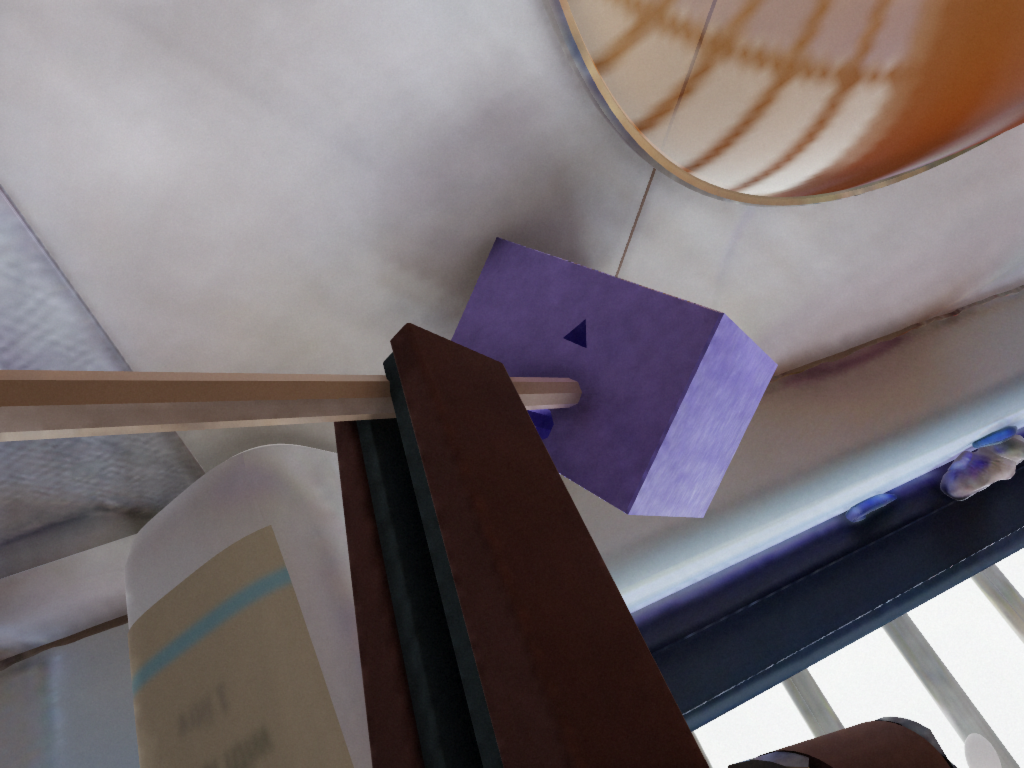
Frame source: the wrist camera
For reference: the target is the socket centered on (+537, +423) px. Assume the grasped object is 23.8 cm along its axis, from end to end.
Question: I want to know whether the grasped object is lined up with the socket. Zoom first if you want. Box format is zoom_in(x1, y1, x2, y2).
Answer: zoom_in(470, 310, 640, 480)
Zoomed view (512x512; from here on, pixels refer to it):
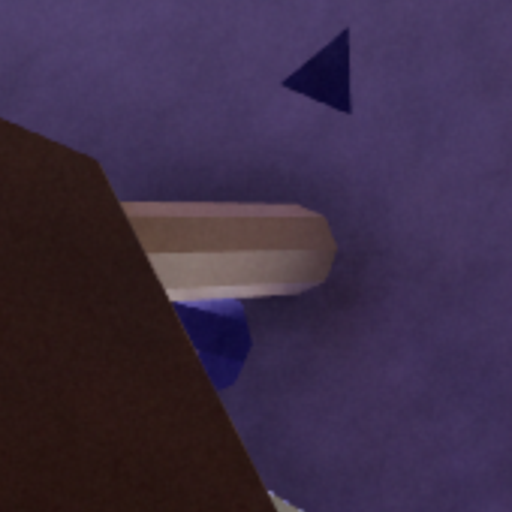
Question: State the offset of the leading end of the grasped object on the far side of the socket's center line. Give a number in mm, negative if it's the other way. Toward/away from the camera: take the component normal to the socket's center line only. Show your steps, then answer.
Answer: Leading end at (296, 249), socket at (203, 342)
Gap along the axis ≈ 3.5 mm
Pushed straight in, it lands at (319, 257)
Its miss has a component of 85.9 px closer to the camera
Scale that way ≈ 10.91 px/mm
Offset = 85.9 / 10.91 = 7.9 mm
=> -7.9
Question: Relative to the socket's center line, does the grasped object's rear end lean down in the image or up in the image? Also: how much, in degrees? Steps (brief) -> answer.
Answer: Leading end at (296, 249)
10 mm back along its center line: (233, 250)
If it were straight, that would be at (228, 224)
The difference has a component of 23.7 px down in the image
At about 14.03 px/mm, that's 23.7 / 14.03 = 1.7 mm
Its rear end leans asin(1.7 / 10) = 10° that way, so its leading end points up in the image
=> Down, 10°
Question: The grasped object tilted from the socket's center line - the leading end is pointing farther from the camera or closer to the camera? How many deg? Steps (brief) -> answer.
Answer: If it were straight, the grasped object would be seen about 31° from end-on
It's seen about 27° from end-on
Its rear end leans 31 - 27 = 4° closer to the camera, so its leading end points farther from the camera
=> Farther, 4°
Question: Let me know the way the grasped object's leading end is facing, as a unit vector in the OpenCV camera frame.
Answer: [0.53, 0.00, 0.85]
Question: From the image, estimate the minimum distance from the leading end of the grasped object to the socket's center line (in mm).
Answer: 12.0 mm
